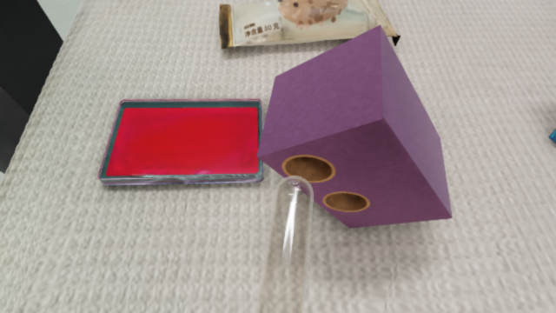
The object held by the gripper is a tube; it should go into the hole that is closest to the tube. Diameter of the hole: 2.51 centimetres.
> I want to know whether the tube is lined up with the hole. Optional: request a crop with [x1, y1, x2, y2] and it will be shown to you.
[140, 83, 370, 313]
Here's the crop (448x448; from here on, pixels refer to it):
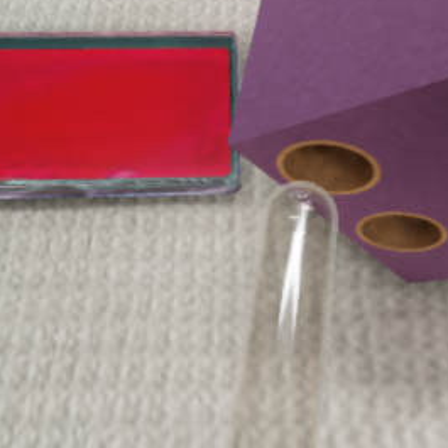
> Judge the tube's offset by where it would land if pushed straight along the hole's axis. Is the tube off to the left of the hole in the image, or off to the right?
It's off to the left.
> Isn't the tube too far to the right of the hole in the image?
No
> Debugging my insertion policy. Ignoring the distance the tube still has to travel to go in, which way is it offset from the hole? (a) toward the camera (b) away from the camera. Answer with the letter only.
b
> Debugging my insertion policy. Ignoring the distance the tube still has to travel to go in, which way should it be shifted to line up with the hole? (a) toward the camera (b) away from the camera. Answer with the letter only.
a
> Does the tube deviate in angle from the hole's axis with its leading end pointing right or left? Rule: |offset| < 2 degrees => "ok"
ok
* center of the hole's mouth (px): (328, 169)
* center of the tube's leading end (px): (304, 186)
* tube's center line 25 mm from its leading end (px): (293, 273)
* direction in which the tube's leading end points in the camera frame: [0.14, -0.83, 0.54]
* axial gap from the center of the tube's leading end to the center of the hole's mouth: 5 mm
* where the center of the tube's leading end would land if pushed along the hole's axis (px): (306, 169)
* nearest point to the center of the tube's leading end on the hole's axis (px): (325, 186)
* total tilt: 1.2 degrees
